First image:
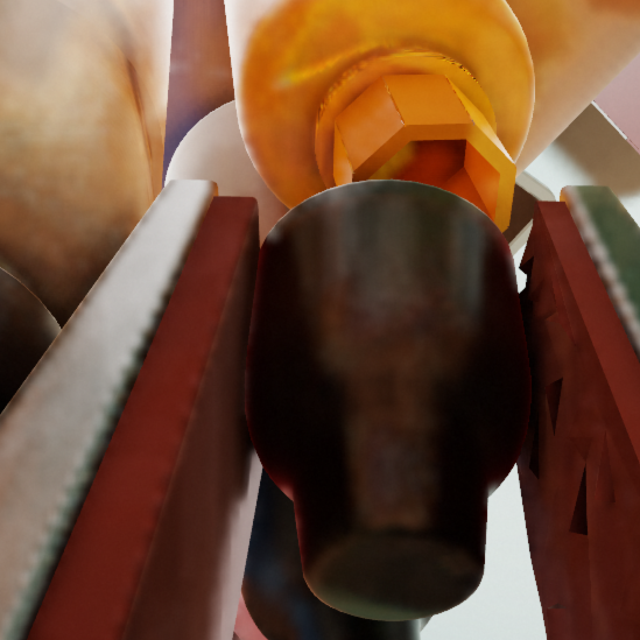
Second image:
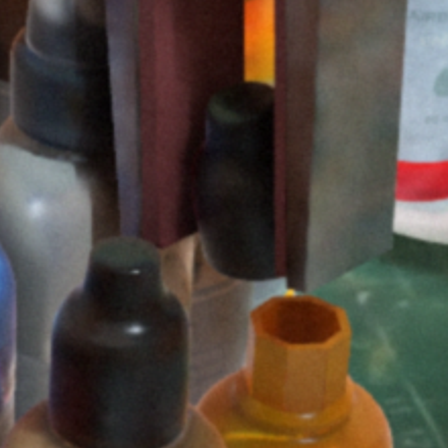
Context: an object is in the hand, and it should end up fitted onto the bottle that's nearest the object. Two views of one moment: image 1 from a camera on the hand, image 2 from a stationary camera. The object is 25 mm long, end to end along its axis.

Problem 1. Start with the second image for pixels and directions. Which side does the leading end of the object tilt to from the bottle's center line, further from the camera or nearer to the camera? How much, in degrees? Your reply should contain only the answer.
Further, 4°
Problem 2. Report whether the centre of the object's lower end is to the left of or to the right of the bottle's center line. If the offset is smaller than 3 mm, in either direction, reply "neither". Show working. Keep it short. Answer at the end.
Leading end at (270, 242), bottle at (300, 322)
Gap along the axis ≈ 11.2 mm
Pushed straight on, it lands at (264, 307)
Its miss has a component of 36.5 px to the left
Scale that way ≈ 6.89 px/mm
Offset = 36.5 / 6.89 = 5.3 mm
=> Left
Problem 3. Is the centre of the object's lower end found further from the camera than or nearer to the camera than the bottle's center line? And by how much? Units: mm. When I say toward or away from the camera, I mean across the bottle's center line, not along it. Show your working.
The second image: leading end at (270, 242), bottle at (300, 322)
The first image: leading end at (384, 279), bottle at (432, 200)
Let g be the gap along the axis, d the offset away from the second image's camera, and s the offset to the right in the second image
s ≈ -5.3 mm
In the second image it looks 11.0 mm out along the axis: 0.84 g + 0.55 d = 11.0
In the first image it looks 3.8 mm out along the axis: 0.52 g - 0.85 d - 0.11 s = 3.8
Solving: g = 11.1 mm, d = 3.0 mm
=> Further, 3.0 mm
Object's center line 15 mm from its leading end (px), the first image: (386, 440)
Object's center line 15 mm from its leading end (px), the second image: (252, 156)
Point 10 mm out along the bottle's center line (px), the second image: (305, 263)
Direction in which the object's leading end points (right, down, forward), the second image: [0.18, 0.80, 0.57]
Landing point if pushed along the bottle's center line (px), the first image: (361, 207)
